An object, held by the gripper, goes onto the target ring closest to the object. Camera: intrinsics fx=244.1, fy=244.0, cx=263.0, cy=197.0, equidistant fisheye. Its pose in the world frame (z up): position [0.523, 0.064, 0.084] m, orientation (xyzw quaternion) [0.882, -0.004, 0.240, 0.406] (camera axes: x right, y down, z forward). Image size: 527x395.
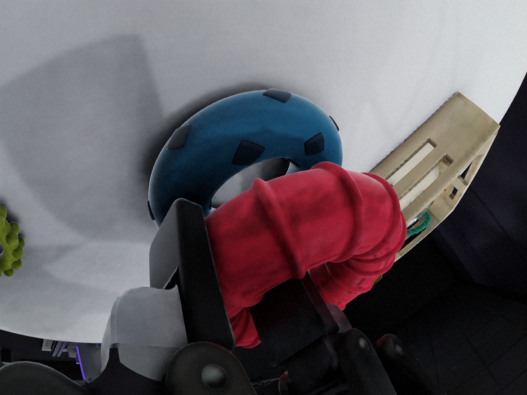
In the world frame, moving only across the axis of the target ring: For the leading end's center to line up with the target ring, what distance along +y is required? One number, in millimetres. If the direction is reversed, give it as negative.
2.0
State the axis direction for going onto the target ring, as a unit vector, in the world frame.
[0.00, 0.00, -1.00]
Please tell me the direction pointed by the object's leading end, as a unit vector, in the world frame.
[0.10, -0.11, -0.99]
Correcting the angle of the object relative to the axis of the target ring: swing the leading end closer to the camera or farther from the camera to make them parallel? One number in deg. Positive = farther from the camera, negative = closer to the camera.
-9
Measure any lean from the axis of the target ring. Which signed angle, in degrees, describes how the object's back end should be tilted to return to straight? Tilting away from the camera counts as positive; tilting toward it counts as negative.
+9°
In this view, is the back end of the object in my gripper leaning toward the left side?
Yes
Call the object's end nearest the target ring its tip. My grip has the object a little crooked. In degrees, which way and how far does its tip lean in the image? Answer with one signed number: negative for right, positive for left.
-2°
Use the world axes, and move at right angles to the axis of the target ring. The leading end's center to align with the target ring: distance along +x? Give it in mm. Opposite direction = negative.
2.8
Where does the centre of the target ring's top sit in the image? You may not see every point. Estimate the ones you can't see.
x=266, y=211
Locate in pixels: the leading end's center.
x=278, y=248
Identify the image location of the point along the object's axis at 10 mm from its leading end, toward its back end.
x=288, y=268
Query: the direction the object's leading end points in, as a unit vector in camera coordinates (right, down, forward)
[-0.35, -0.65, 0.67]
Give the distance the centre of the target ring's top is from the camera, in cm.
10.8 cm
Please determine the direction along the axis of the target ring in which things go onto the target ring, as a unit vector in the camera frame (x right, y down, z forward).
[-0.43, -0.71, 0.55]
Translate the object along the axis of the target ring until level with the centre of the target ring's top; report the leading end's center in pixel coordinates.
x=260, y=216
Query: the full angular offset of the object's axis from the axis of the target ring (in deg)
9°
